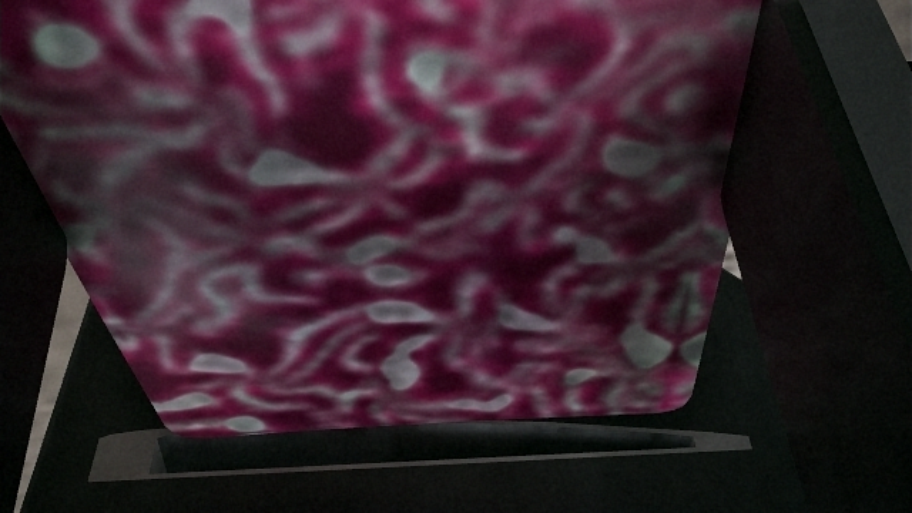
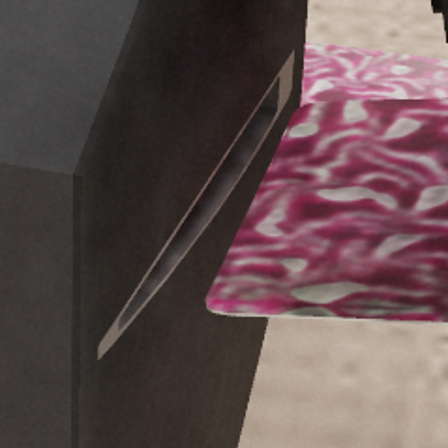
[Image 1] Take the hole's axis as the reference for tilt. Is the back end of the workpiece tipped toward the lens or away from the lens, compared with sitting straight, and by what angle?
Toward the lens, 6°
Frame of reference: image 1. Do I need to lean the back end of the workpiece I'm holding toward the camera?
No.
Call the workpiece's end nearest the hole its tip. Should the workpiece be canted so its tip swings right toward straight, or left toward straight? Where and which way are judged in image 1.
Left
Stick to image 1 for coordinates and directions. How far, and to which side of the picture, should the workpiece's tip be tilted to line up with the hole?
5° to the left
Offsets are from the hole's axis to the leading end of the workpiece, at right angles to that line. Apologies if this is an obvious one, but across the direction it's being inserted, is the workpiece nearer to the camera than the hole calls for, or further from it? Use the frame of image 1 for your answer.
nearer
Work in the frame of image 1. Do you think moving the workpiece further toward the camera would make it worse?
Yes
